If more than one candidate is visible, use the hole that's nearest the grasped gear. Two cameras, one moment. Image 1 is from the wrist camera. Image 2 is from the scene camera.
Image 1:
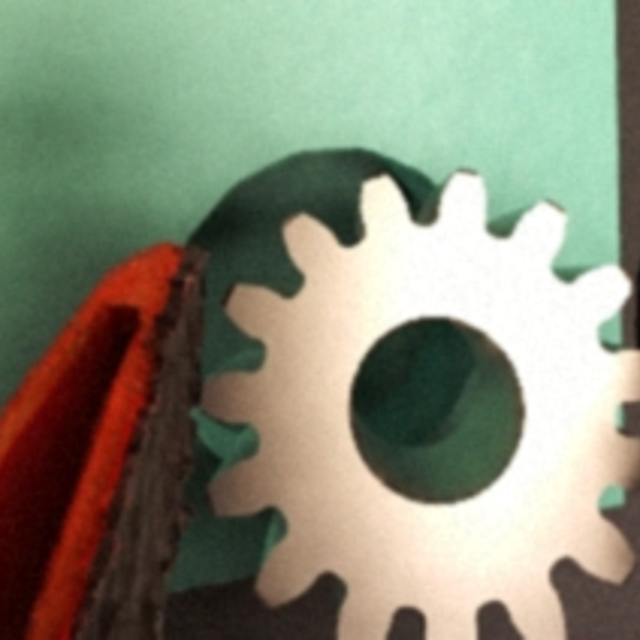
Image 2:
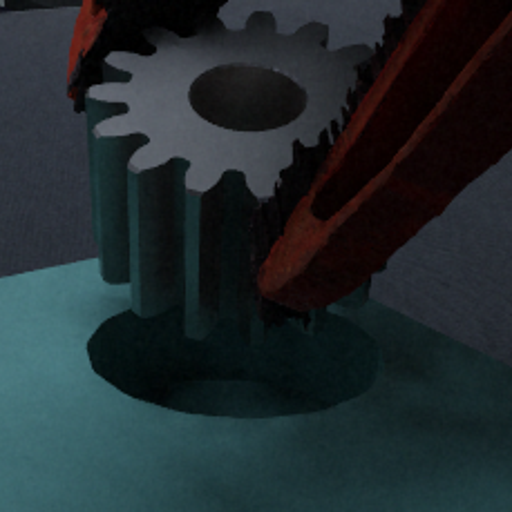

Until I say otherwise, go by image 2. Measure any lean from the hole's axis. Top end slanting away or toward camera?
toward
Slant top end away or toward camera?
away
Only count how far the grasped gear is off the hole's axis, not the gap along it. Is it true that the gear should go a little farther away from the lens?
No
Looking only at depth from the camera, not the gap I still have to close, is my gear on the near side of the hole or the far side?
It's on the far side.
